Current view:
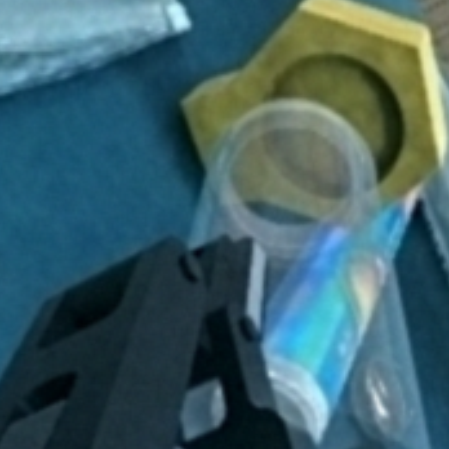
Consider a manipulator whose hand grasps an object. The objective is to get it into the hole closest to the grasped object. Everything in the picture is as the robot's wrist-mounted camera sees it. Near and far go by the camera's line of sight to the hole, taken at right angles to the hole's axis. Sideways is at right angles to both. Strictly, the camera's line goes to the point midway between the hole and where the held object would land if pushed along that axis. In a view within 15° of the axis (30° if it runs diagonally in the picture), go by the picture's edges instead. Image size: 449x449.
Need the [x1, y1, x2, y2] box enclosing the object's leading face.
[222, 96, 361, 229]
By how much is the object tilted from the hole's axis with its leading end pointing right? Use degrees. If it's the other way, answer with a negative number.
-12
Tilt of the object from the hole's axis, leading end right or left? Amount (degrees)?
Left, 12°
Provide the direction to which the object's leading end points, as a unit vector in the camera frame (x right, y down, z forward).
[-0.01, -0.61, 0.79]
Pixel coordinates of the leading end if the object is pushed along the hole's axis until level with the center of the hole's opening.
(295,160)
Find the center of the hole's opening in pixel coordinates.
(330,130)
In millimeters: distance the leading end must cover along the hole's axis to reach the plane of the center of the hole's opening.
Hard to tell from this far: roughly 2 to 34 mm. A closer look would settle it.
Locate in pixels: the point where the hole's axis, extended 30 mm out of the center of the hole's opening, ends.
(314,158)
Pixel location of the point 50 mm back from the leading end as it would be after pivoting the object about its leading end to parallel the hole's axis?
(257,220)
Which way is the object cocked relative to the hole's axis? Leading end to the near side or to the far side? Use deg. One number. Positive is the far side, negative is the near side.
8
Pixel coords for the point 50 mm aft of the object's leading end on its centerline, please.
(290,220)
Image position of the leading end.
(291,166)
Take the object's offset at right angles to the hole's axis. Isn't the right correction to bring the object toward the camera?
Yes
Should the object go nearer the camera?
Yes
